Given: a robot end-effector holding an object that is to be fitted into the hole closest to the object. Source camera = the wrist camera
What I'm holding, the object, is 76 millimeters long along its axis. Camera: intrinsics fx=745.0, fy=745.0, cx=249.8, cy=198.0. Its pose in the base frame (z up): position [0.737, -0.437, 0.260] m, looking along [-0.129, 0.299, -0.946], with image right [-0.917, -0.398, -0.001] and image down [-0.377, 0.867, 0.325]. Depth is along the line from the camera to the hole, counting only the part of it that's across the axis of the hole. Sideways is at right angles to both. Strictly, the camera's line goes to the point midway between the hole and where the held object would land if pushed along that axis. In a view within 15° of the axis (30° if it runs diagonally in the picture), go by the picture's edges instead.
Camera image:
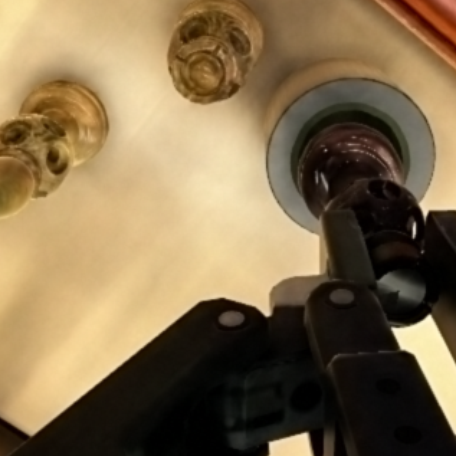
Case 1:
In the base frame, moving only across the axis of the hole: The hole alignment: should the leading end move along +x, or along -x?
-x

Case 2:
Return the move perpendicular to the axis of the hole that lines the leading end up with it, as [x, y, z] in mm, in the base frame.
[-0.9, -1.7, 0.0]

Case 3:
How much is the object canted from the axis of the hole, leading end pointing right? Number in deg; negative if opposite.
-1

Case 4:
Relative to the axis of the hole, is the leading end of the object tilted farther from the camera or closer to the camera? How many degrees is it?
closer, 1°

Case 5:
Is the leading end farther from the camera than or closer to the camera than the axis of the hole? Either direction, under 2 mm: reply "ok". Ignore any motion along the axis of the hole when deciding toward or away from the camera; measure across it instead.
ok

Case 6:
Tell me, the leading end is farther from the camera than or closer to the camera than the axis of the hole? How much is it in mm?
0 mm

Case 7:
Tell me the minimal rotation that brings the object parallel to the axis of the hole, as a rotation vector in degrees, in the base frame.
[0, 1, 0]

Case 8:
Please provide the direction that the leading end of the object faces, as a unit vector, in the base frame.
[0.02, 0.00, -1.00]

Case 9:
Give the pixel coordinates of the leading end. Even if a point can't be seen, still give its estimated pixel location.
(348, 171)

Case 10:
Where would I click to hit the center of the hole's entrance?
(350, 162)

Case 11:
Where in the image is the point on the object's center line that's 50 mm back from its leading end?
(379, 235)

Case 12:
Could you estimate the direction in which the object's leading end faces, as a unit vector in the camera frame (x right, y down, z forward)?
[-0.02, -0.33, 0.94]

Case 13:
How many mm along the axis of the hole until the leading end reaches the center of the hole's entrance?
6 mm

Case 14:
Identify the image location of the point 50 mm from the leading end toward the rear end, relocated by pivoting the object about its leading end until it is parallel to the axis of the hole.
(374, 234)

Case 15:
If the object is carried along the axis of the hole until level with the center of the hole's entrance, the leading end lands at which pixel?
(345, 165)

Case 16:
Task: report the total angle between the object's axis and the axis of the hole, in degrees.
1°
